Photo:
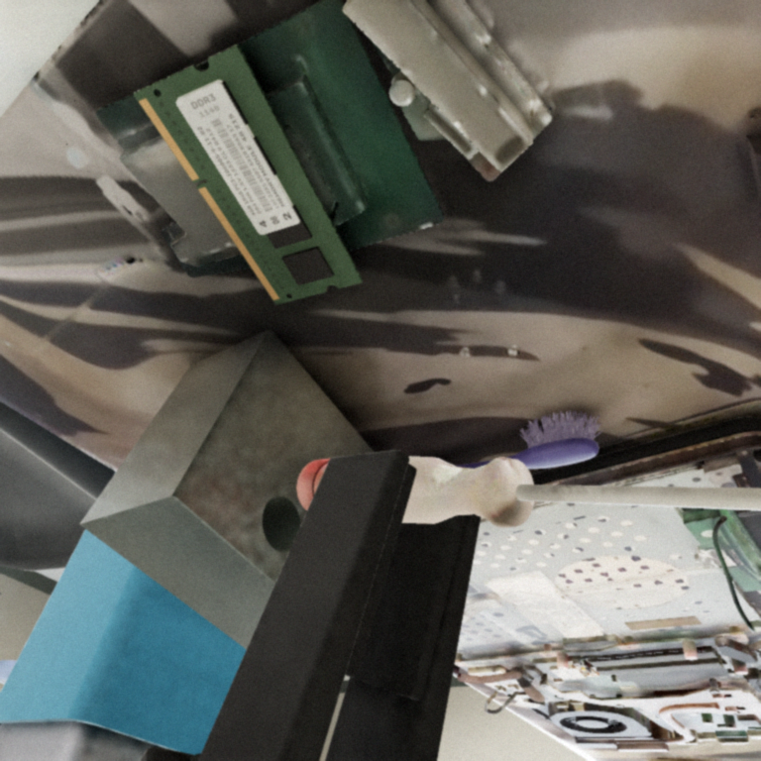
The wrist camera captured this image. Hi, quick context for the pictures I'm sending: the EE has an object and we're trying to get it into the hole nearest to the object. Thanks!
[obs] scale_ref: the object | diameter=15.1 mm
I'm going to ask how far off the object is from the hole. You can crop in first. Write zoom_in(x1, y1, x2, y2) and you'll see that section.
zoom_in(20, 240, 480, 700)
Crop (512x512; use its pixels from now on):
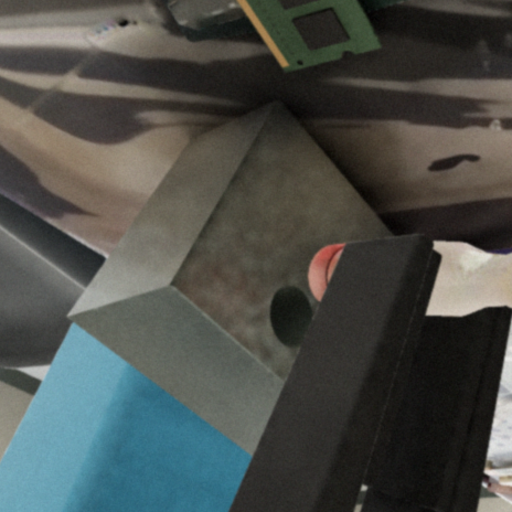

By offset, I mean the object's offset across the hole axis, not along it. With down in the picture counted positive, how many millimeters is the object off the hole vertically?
-7.8 mm

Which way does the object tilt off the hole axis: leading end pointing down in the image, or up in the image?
Up

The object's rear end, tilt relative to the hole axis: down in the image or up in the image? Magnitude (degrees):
9° down

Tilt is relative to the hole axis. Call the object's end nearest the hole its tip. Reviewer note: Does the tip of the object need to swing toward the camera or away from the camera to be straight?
The tip needs to swing 20° toward the camera.

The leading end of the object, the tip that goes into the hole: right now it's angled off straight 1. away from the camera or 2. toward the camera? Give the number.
1

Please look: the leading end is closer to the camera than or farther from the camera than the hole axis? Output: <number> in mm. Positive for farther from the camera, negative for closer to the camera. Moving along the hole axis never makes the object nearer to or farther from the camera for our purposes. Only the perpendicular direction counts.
-10.4
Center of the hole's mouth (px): (292, 316)
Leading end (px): (331, 275)
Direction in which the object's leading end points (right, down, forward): [-0.63, 0.12, 0.77]
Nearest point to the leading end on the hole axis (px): (362, 299)
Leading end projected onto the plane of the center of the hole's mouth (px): (260, 294)
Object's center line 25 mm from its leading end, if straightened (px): (415, 252)
